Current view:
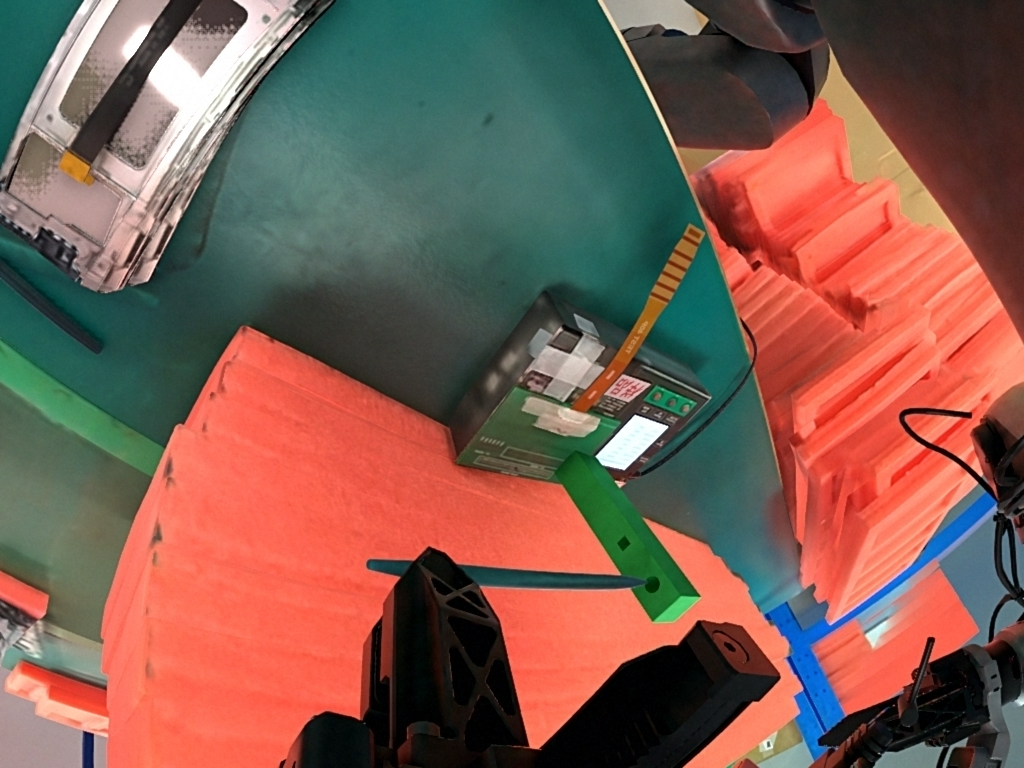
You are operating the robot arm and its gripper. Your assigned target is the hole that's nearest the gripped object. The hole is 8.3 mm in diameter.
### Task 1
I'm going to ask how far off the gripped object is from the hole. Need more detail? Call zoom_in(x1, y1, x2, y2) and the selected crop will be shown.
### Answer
zoom_in(590, 520, 690, 620)
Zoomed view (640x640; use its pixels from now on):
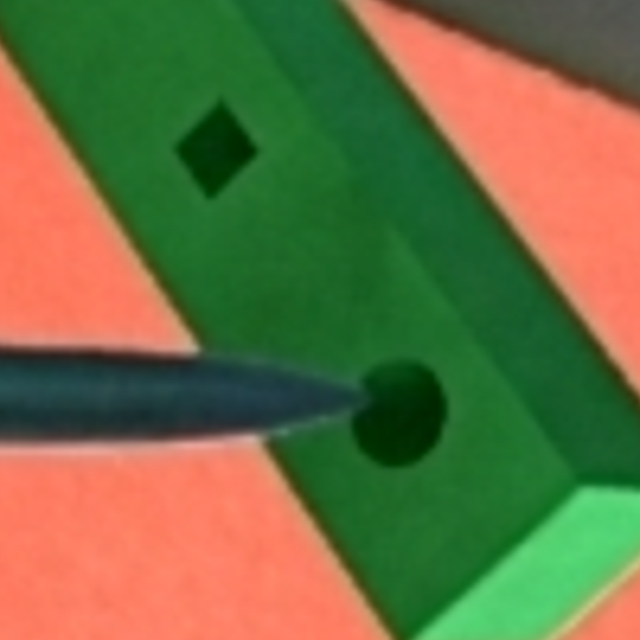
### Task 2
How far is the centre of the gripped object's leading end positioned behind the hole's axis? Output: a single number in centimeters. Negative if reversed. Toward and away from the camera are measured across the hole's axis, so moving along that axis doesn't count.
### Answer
+0.03
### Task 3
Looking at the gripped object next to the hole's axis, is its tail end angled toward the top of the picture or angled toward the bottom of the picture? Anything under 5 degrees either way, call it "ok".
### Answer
ok
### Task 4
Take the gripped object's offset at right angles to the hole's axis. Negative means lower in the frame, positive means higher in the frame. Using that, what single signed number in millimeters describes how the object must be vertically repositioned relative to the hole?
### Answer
-0.8 mm
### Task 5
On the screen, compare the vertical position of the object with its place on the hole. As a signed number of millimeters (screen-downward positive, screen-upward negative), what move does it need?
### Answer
+0.8 mm
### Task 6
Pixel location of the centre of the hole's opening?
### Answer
x=397, y=412
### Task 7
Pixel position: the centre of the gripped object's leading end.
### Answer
x=359, y=398
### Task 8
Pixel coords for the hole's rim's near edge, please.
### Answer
x=446, y=416
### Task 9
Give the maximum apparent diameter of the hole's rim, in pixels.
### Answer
112
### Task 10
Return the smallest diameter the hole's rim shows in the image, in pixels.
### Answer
95
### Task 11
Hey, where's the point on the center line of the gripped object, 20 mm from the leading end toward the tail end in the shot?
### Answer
x=196, y=398
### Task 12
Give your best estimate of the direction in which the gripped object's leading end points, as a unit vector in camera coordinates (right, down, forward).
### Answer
[0.74, 0.30, 0.61]
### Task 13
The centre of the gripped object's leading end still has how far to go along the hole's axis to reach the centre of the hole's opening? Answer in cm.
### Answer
0.50 cm
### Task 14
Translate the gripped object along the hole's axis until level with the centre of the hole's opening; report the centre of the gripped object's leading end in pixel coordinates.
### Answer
x=395, y=402
